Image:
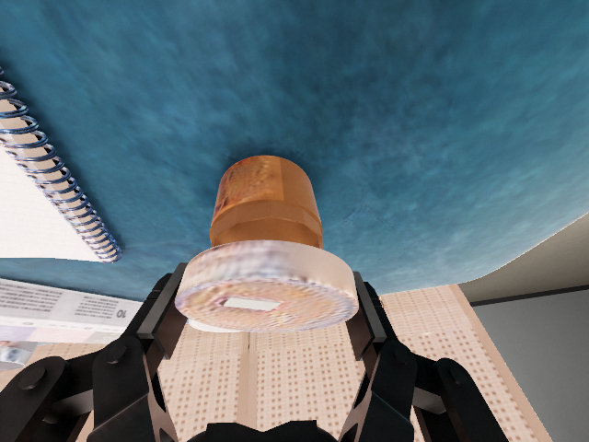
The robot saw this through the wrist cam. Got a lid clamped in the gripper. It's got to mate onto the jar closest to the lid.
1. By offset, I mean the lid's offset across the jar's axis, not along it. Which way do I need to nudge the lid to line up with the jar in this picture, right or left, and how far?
Left, 1 mm
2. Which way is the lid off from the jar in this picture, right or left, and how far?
Right, 1 mm
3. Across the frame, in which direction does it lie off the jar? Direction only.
right
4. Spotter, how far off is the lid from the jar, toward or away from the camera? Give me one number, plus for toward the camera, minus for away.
+16 mm
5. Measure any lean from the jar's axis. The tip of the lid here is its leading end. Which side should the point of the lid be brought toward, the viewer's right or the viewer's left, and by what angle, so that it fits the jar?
The viewer's left, 6°
